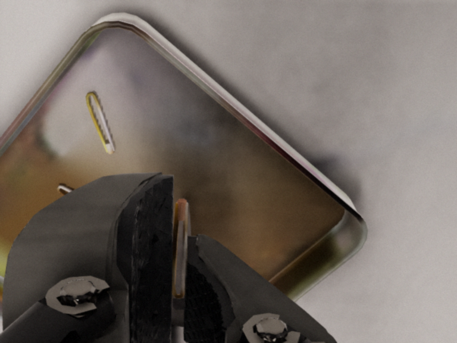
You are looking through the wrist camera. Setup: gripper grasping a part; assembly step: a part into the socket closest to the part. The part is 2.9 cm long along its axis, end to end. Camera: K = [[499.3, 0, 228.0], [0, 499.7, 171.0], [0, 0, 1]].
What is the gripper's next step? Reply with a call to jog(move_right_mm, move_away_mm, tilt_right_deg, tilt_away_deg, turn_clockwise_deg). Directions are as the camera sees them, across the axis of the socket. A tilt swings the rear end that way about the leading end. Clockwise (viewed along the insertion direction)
jog(1.8, -1.7, 1, -8, 0)
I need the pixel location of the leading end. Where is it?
(178, 298)
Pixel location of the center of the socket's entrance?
(184, 304)
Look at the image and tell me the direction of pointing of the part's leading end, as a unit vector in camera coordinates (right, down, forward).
[-0.07, 0.92, 0.37]
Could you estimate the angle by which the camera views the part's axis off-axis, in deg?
54°
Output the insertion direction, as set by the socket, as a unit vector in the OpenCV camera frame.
[-0.09, 0.86, 0.49]
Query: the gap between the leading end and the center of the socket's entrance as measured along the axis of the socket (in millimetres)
0.2 mm
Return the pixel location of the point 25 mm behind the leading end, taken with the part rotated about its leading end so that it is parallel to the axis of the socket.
(182, 222)
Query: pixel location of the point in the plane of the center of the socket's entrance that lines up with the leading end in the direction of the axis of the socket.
(178, 299)
